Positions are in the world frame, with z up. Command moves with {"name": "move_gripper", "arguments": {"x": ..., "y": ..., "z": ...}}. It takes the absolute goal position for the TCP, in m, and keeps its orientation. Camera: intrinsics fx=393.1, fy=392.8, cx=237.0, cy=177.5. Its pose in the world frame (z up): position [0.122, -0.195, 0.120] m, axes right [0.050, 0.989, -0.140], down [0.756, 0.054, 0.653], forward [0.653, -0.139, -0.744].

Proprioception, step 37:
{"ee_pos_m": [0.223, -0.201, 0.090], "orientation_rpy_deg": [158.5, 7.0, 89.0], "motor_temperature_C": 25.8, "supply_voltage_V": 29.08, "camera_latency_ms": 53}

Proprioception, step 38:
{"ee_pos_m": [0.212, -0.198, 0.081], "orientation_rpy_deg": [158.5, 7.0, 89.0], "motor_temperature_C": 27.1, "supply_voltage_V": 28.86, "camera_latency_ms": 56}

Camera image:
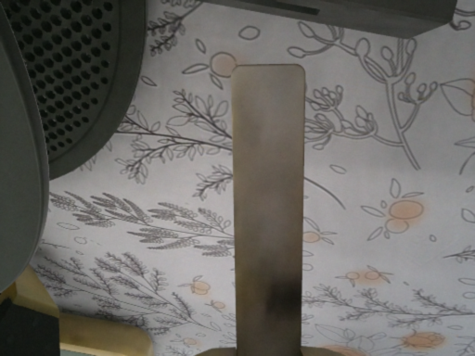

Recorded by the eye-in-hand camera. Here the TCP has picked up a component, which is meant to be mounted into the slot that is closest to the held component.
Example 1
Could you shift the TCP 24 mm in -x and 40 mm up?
{"name": "move_gripper", "arguments": {"x": 0.188, "y": -0.198, "z": 0.121}}
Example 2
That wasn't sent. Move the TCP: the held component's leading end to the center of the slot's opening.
{"name": "move_gripper", "arguments": {"x": 0.202, "y": -0.197, "z": 0.078}}
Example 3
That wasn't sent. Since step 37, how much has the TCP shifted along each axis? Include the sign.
[-0.011, 0.003, -0.009]
